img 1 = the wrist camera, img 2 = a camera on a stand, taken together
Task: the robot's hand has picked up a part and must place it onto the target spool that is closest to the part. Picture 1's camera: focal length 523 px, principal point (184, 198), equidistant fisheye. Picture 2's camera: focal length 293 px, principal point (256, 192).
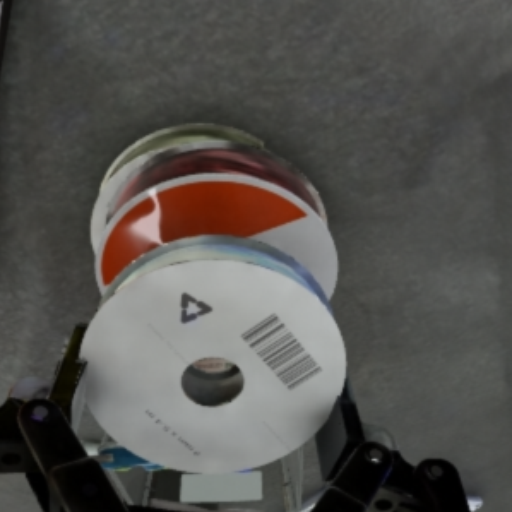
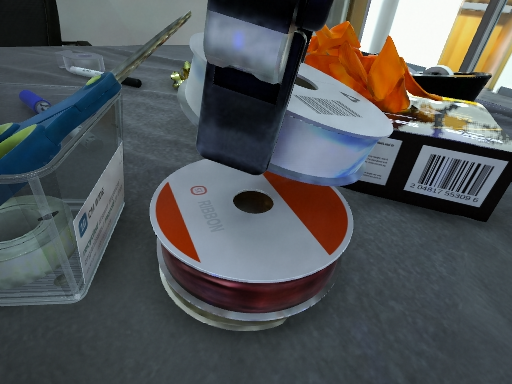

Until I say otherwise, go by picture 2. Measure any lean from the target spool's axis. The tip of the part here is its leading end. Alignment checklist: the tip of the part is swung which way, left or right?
left
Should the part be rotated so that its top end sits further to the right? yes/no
no
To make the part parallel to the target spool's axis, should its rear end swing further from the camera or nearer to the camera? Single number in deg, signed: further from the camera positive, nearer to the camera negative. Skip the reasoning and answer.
0
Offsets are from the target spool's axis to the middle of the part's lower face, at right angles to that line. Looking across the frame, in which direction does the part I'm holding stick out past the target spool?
To the right.
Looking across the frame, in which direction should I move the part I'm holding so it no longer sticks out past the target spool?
To the left.
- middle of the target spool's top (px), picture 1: (216, 281)
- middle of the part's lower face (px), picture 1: (214, 348)
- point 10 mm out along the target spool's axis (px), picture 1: (215, 298)
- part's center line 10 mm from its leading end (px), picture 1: (214, 365)
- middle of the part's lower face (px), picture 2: (275, 123)
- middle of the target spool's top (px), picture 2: (253, 200)
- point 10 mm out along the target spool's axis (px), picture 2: (255, 183)
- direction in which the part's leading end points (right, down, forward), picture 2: [-0.36, 0.75, 0.55]
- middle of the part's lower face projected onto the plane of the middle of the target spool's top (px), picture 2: (266, 200)
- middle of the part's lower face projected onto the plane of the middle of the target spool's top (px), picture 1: (215, 269)
